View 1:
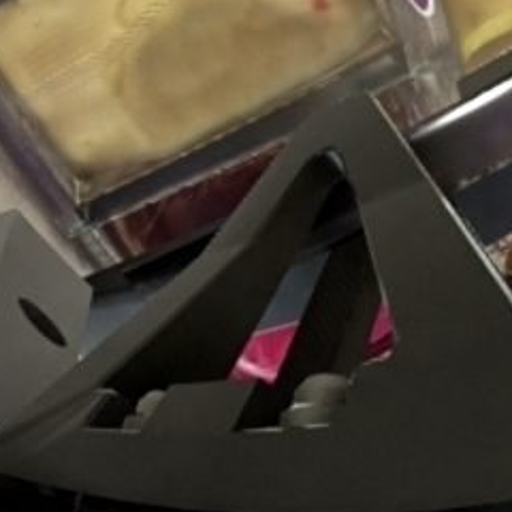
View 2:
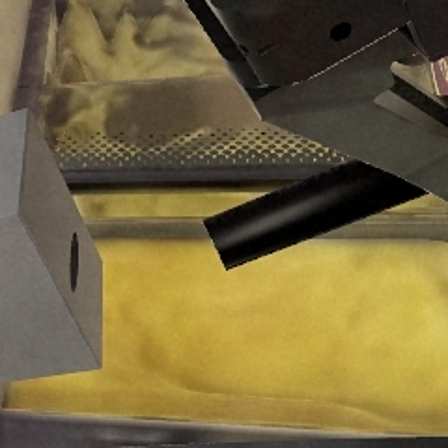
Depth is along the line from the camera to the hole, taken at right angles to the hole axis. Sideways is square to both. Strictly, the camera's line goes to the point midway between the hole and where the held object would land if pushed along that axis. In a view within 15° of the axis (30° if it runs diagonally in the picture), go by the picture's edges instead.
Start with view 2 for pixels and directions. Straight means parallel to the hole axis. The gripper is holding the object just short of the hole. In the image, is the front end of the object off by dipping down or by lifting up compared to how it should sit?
down
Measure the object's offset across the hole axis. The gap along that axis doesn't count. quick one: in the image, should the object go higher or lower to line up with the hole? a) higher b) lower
a
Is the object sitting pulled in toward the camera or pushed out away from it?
Pushed out away from the camera, 2.6 mm.
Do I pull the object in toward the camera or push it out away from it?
Pull it in toward the camera, 2.6 mm.
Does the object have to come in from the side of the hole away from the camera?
Yes
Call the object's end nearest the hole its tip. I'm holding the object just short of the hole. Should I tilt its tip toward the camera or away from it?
Away from the camera.
